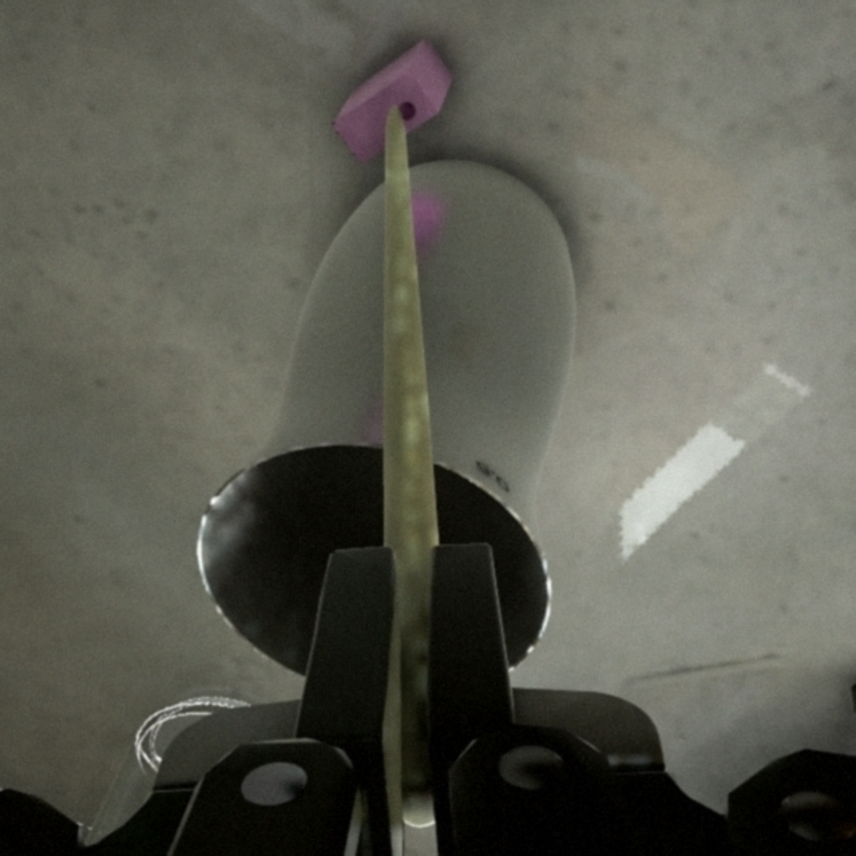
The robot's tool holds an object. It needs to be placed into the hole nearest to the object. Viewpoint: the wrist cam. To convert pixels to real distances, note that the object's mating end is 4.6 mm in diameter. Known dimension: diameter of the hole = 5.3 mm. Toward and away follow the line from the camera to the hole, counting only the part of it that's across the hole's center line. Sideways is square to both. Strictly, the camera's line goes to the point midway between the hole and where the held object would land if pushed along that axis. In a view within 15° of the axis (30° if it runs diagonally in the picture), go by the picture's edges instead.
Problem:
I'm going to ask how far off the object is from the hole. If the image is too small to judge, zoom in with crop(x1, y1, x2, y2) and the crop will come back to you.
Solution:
crop(310, 30, 450, 170)
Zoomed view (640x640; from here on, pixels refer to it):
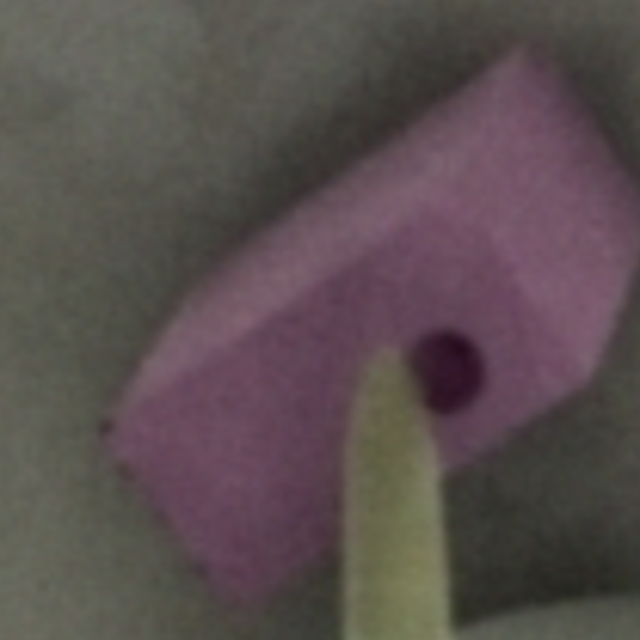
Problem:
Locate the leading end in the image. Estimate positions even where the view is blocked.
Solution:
(387, 366)
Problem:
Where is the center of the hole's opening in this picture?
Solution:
(443, 372)
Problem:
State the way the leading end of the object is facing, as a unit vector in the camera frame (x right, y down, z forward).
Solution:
[-0.04, -0.57, 0.82]
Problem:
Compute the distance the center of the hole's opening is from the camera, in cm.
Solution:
30.3 cm
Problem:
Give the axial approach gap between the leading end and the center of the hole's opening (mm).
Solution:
6.1 mm
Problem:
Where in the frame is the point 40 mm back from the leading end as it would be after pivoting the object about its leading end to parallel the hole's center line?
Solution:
(261, 607)
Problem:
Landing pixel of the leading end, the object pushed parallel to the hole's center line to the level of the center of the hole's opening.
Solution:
(404, 334)
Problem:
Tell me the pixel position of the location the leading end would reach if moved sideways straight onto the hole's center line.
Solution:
(427, 405)
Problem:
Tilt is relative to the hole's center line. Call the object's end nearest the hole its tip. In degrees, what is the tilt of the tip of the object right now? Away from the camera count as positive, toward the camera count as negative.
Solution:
+6.4°
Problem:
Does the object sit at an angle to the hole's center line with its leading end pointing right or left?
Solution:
left
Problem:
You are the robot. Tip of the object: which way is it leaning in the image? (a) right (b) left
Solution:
b
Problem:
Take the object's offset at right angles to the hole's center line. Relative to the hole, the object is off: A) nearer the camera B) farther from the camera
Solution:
A
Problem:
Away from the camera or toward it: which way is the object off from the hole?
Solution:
toward
